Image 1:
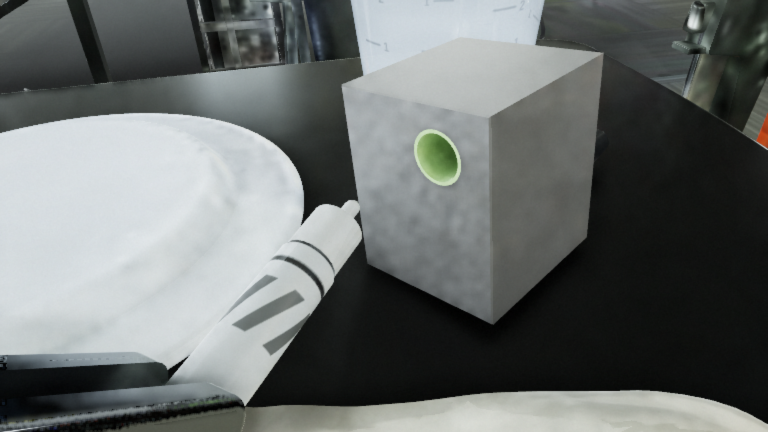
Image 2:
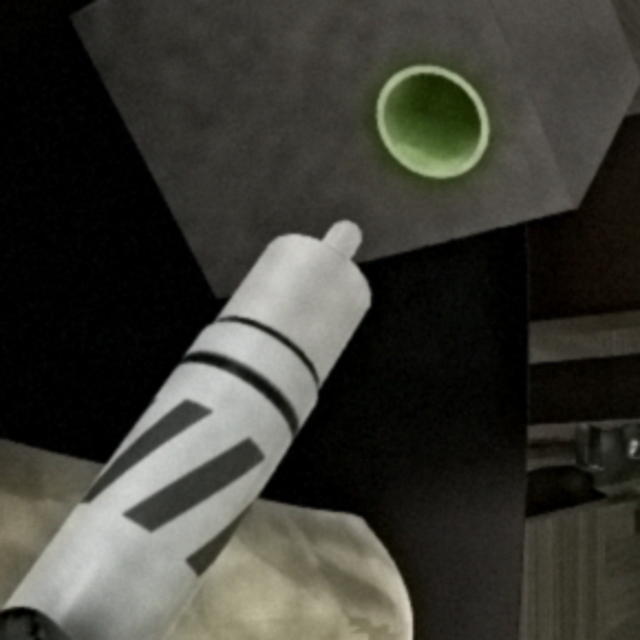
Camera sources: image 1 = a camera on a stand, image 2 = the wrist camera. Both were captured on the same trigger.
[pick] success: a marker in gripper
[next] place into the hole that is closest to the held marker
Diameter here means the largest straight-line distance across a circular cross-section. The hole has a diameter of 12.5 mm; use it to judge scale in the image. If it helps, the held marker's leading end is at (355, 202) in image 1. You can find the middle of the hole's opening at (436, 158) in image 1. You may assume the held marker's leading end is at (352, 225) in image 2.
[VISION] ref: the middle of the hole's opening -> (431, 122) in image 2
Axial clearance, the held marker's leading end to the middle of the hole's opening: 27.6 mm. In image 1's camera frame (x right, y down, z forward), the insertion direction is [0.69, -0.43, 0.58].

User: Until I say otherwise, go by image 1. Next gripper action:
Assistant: Tilt the marker's back end 17.4° toward the top of the picture and 5.6° away from the viewer, pivoting on its leading end. Shift the marker 2 mm away from the viewer. Then guide it straight in.
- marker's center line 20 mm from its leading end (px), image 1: (303, 270)
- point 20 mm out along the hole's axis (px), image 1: (378, 191)
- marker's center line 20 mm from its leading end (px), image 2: (251, 379)
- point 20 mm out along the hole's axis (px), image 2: (367, 188)
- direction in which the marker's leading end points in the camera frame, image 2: [0.53, -0.71, 0.46]
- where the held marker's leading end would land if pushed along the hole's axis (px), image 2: (444, 127)
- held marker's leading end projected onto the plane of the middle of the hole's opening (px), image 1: (440, 154)
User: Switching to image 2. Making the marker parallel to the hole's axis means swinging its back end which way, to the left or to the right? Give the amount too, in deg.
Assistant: 1.4° right
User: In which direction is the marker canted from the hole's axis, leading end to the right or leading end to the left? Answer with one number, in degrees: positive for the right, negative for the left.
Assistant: +1.4
